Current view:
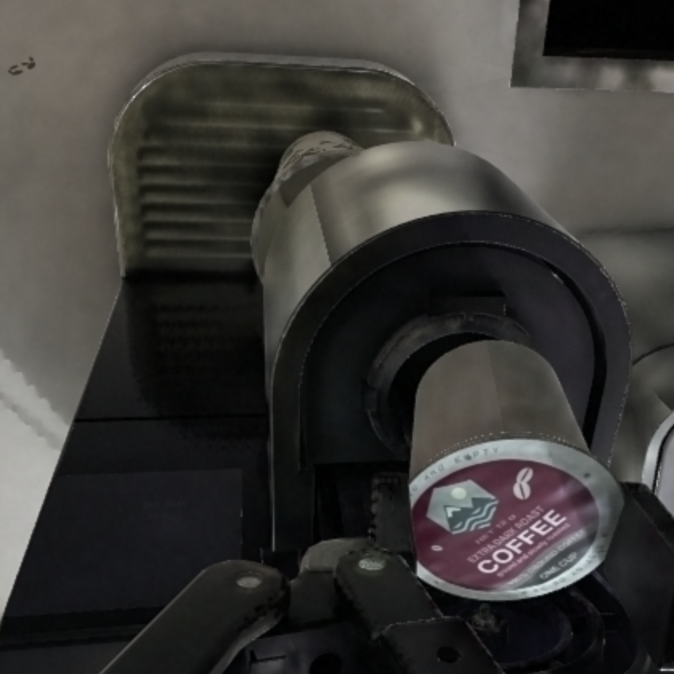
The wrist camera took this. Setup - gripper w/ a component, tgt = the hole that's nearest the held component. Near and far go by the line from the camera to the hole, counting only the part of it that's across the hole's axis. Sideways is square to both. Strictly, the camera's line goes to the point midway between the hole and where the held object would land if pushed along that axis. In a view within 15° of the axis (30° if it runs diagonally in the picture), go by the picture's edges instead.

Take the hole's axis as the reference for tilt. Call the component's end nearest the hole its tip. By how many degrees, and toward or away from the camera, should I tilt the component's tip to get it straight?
3 degrees, away from the camera.
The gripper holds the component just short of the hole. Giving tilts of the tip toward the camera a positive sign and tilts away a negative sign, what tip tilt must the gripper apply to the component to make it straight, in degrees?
-3°
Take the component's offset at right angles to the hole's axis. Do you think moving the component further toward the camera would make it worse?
Yes
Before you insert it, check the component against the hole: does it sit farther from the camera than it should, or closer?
Closer
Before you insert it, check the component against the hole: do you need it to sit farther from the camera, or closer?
Farther
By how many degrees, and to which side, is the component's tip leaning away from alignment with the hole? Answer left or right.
11 degrees, right
